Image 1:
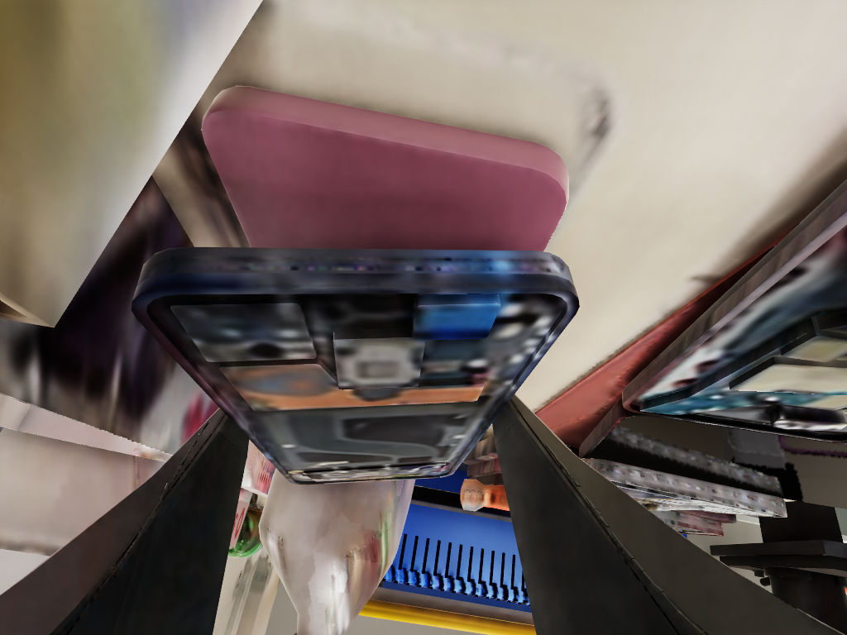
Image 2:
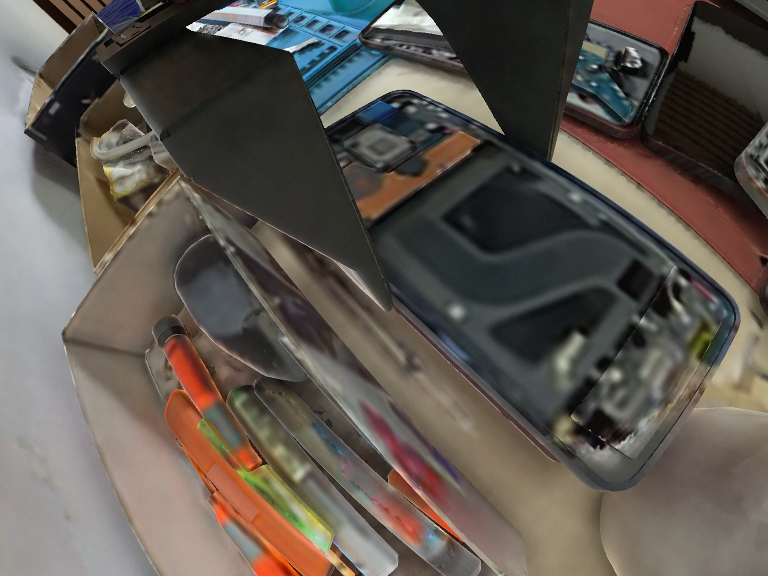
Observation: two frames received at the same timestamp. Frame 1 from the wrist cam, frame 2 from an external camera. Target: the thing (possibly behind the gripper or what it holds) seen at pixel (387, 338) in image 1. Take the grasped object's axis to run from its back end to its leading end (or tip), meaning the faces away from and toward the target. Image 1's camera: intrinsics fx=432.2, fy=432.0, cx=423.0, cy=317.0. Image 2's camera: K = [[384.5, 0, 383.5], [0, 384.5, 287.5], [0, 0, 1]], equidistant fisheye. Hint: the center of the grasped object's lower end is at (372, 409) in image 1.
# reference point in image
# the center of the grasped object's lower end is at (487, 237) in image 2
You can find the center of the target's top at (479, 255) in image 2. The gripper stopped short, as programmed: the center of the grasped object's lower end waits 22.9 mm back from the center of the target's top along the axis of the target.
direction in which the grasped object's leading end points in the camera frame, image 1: [-0.08, -0.86, 0.50]
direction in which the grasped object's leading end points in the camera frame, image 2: [0.15, 0.50, 0.85]
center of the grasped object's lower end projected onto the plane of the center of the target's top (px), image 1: (387, 344)
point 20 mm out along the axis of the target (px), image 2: (475, 232)
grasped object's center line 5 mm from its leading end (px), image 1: (372, 424)
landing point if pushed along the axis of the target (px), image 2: (489, 264)

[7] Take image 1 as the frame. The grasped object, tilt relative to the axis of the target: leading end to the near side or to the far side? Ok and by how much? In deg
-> far side, 5 degrees

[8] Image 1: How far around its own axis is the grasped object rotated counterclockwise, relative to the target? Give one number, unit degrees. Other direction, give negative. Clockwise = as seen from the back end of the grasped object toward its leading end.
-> 0

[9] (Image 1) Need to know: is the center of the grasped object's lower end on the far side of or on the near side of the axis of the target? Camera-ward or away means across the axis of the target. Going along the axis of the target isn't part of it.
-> far side
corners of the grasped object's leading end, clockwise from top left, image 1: (123, 243), (587, 244), (449, 459), (294, 469)
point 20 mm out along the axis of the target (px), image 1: (374, 395)

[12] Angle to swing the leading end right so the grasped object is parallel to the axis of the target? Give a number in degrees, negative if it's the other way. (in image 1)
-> +13

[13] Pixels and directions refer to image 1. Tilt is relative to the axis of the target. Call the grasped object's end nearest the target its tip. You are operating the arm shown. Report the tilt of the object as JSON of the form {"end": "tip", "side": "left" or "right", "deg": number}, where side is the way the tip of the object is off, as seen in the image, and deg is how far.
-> {"end": "tip", "side": "left", "deg": 13}

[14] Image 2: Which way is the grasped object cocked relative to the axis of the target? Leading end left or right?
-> left

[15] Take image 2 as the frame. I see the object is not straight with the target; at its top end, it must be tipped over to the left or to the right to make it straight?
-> It must be tipped to the left.
